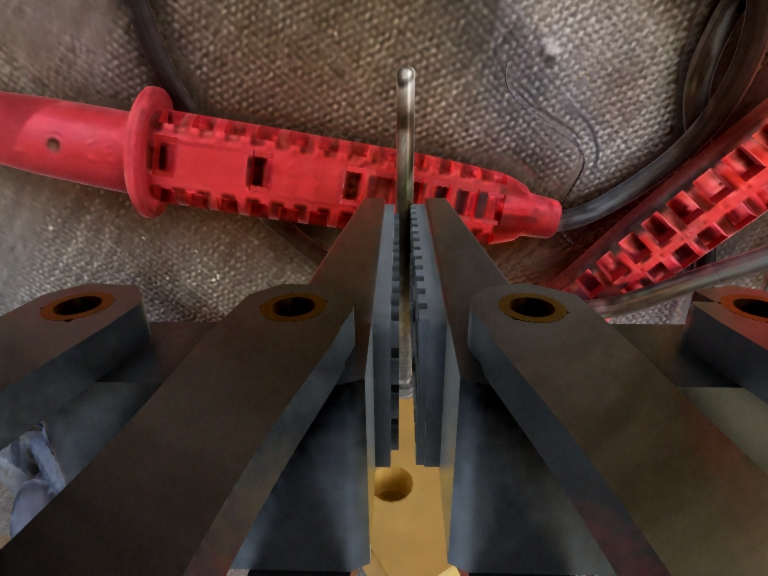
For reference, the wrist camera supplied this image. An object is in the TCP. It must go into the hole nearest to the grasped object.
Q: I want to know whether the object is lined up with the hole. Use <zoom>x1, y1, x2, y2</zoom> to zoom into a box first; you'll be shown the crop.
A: <zoom>200, 180, 560, 540</zoom>
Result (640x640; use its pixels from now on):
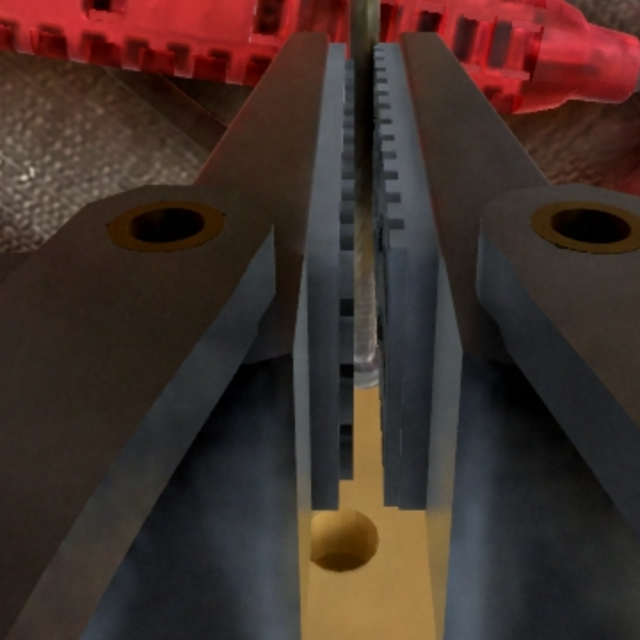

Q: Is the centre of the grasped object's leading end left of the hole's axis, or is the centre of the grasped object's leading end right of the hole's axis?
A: right

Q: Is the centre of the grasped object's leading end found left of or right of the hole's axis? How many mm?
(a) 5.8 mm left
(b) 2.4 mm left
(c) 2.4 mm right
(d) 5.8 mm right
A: c

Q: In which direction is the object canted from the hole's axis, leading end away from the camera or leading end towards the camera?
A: towards

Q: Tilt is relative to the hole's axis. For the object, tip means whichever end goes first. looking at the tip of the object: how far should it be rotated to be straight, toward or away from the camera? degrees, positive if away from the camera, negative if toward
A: +7.3°

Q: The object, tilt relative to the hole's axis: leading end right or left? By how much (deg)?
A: right, 1.3°

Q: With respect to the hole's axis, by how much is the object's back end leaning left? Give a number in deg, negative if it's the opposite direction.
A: 1.3

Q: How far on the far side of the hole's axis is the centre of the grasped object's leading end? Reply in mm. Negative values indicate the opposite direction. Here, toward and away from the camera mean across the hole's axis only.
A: -3.8

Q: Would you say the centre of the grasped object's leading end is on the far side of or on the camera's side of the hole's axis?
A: camera's side
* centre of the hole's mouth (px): (340,539)
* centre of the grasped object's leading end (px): (361,380)
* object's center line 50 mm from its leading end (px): (364,21)
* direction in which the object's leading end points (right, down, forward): [0.01, 0.93, 0.38]
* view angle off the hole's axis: 38.2°
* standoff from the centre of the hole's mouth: 38.2 mm
